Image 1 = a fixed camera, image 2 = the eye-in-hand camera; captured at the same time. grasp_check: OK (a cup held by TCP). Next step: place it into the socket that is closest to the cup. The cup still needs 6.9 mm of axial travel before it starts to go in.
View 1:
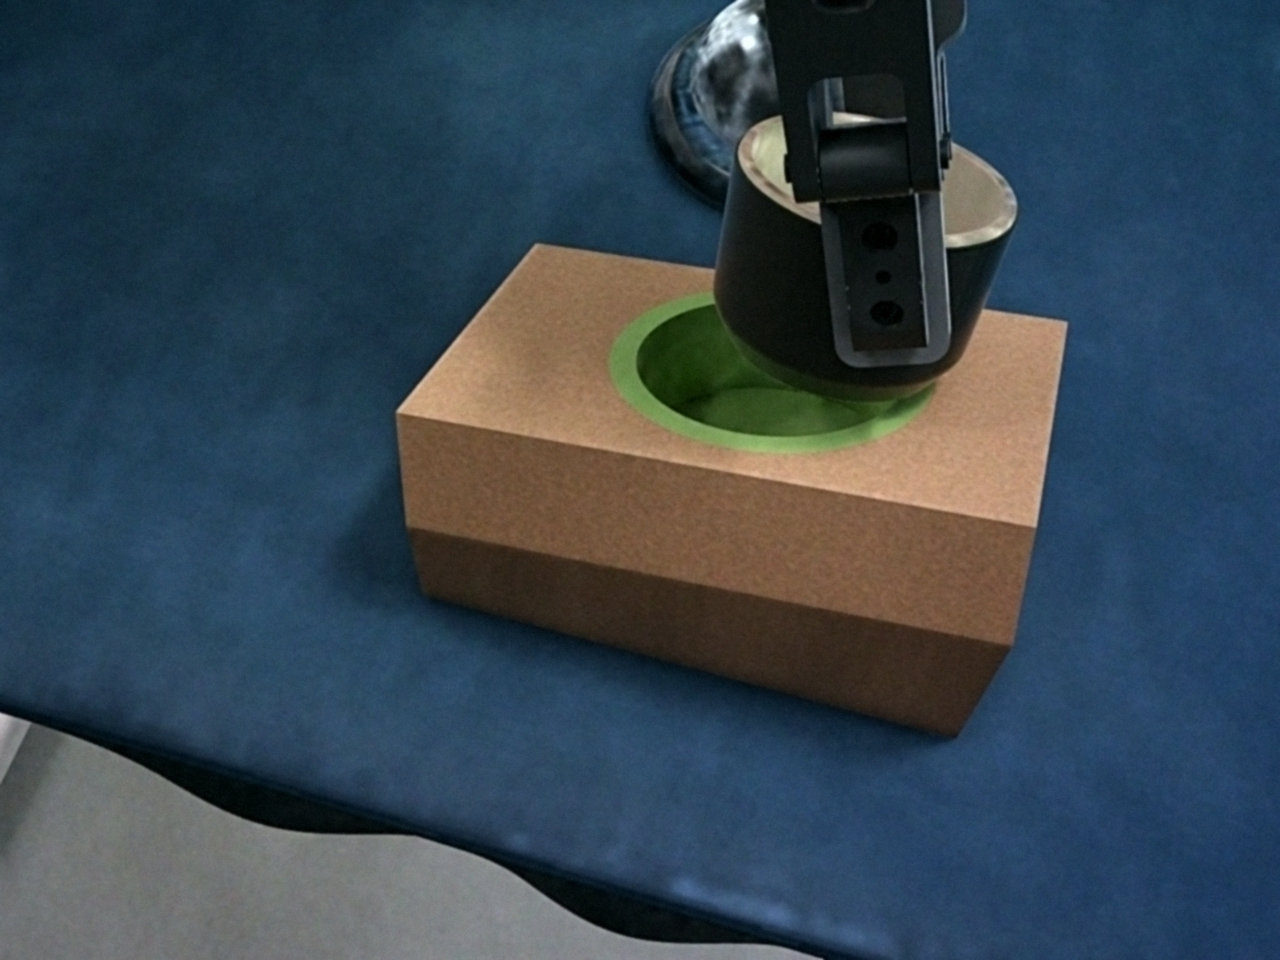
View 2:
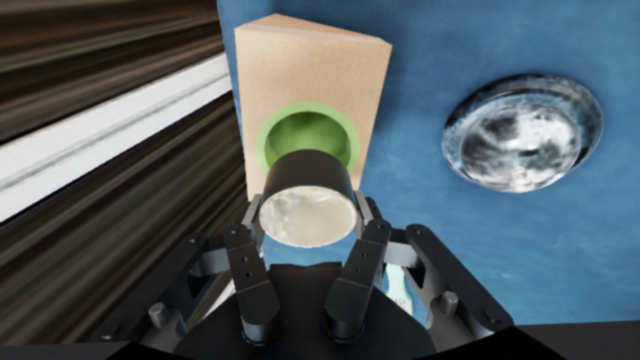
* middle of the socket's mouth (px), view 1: [771, 363]
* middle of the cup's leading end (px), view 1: [831, 342]
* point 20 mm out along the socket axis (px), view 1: [776, 283]
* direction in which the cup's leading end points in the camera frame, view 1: [-0.16, 0.79, 0.59]
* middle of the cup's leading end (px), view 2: [308, 174]
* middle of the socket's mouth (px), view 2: [308, 153]
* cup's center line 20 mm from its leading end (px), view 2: [308, 194]
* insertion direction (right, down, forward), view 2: [-0.04, -0.58, 0.81]
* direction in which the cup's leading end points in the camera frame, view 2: [-0.03, -0.70, 0.71]
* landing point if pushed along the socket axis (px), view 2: [308, 168]
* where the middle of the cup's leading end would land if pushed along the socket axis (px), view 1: [828, 369]
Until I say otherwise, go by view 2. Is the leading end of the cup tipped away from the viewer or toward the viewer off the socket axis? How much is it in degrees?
9 degrees toward
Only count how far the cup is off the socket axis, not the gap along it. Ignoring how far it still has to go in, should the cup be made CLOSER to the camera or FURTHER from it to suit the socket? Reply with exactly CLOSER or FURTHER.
CLOSER
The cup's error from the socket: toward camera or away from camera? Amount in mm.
Away from camera, 13.0 mm.
